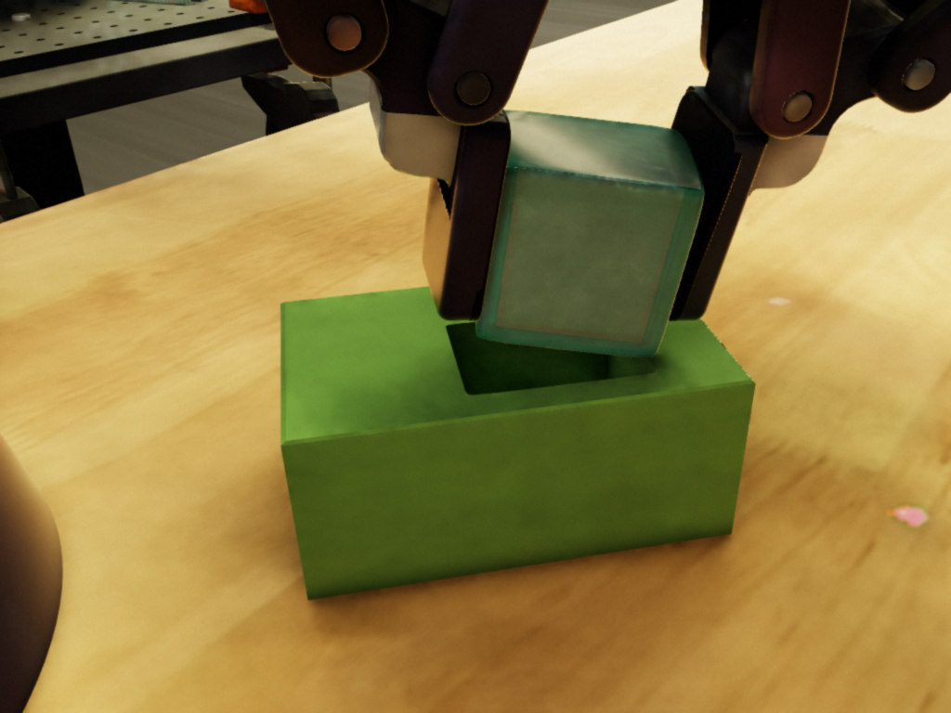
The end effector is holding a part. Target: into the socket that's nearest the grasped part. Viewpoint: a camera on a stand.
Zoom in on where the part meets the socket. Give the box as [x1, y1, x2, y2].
[380, 60, 760, 440]
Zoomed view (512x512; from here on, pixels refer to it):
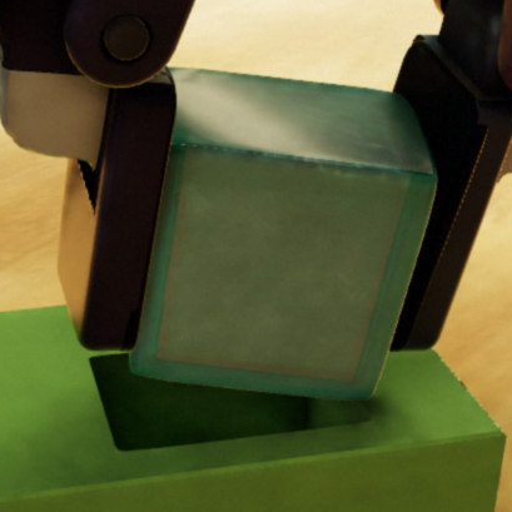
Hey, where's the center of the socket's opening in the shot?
(223, 387)
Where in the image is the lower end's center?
(243, 338)
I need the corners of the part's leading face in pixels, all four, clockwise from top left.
(127, 278), (346, 300), (372, 405), (127, 381)
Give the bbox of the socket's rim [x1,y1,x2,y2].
[86, 330, 374, 454]
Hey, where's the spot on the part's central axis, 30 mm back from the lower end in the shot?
(286, 145)
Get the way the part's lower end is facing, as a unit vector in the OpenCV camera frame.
[-0.12, 0.78, 0.62]
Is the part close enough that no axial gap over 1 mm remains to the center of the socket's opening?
No
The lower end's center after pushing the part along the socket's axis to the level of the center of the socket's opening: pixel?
(242, 380)
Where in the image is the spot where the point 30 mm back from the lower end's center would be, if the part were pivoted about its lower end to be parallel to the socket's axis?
(248, 131)
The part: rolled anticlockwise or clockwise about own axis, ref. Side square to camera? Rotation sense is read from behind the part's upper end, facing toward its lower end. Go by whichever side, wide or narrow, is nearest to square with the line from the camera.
Anticlockwise
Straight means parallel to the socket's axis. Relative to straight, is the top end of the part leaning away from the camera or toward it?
It leans 6.5 degrees toward the camera.
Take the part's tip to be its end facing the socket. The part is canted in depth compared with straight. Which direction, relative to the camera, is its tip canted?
Away from the camera
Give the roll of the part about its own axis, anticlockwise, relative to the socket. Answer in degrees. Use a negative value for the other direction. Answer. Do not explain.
-10.4
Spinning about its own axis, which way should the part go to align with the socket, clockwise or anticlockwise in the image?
It should go anticlockwise.
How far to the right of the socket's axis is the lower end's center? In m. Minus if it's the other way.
0.0028
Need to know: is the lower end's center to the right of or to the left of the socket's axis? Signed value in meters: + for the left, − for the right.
-0.0028
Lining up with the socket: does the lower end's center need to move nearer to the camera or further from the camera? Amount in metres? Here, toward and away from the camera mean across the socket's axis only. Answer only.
Nearer, 0.0021 m
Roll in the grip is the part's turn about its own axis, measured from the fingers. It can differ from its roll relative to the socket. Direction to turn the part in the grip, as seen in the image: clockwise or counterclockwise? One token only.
counterclockwise
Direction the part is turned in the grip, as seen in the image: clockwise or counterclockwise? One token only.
clockwise
